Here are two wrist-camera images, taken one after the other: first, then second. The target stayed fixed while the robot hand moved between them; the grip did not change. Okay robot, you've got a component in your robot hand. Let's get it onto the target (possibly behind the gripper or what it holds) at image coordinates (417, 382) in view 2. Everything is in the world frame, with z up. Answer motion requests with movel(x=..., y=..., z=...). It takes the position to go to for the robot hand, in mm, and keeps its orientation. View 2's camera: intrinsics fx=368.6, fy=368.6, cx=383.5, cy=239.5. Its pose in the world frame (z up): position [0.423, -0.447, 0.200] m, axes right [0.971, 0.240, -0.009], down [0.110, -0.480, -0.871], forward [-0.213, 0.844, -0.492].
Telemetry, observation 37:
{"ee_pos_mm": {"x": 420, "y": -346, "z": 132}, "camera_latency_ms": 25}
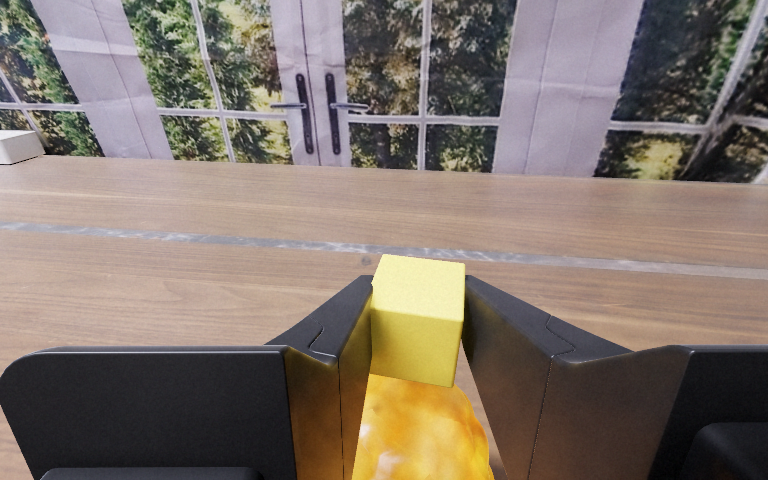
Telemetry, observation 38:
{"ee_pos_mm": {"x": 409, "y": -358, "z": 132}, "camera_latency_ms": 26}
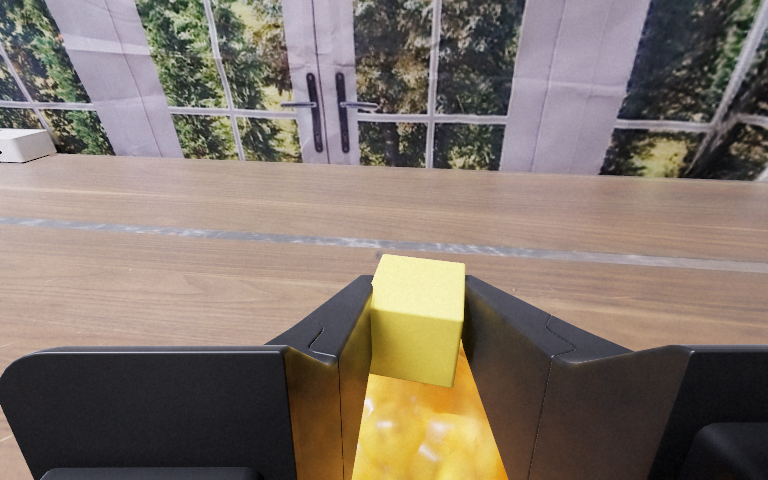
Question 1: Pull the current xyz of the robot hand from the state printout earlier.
{"x": 409, "y": -358, "z": 132}

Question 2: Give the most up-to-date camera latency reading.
26 ms

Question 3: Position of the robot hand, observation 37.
{"x": 420, "y": -346, "z": 132}

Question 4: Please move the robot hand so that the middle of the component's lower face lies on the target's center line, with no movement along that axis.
movel(x=411, y=-361, z=132)
